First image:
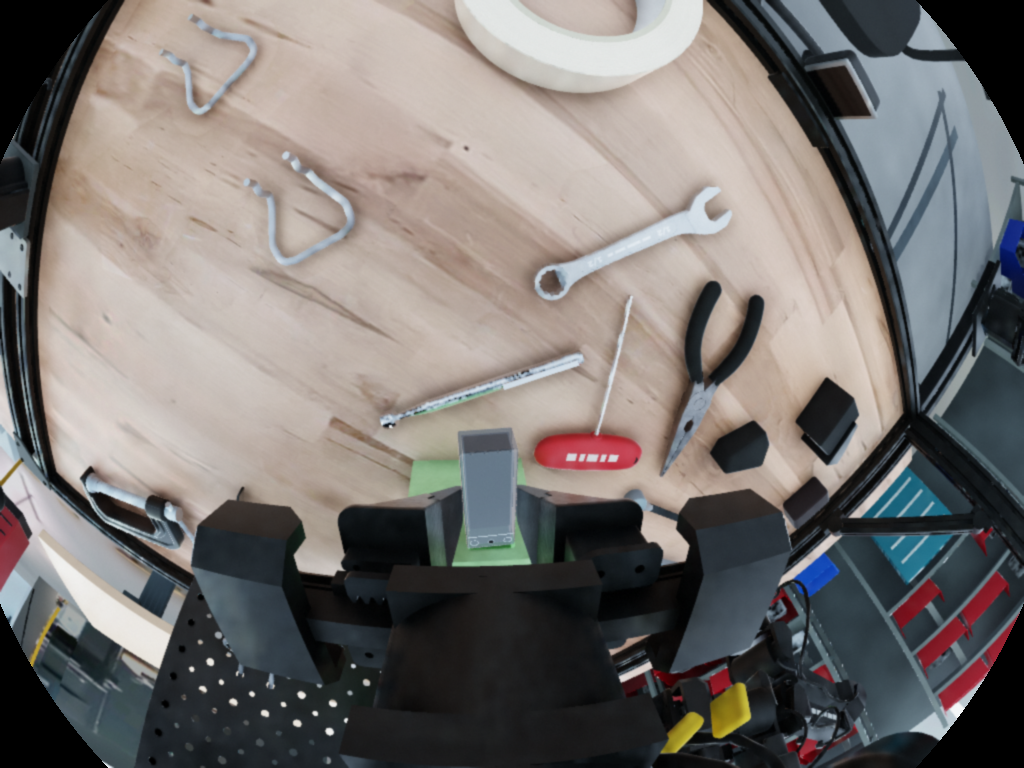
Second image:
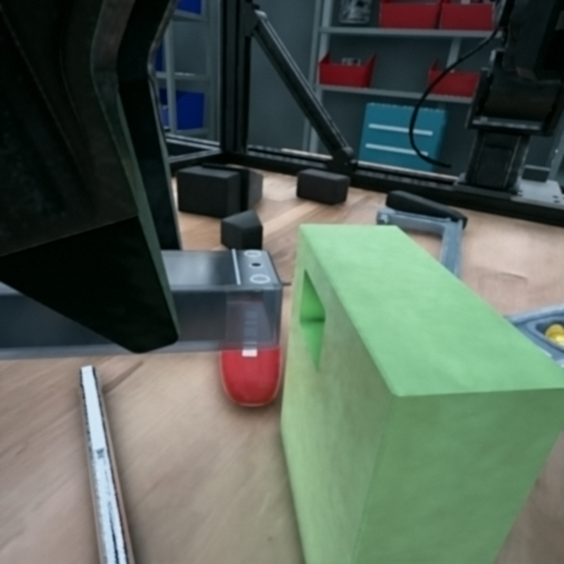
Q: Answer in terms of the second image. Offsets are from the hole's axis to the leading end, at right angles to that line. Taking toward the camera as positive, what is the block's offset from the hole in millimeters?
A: 4.8 mm
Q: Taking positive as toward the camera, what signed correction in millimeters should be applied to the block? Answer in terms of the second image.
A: -4.8 mm
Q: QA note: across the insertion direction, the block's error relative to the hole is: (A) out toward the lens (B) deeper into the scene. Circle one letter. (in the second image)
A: A
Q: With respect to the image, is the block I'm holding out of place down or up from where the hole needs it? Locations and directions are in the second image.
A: up
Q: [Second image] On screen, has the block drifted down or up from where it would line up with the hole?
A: Up
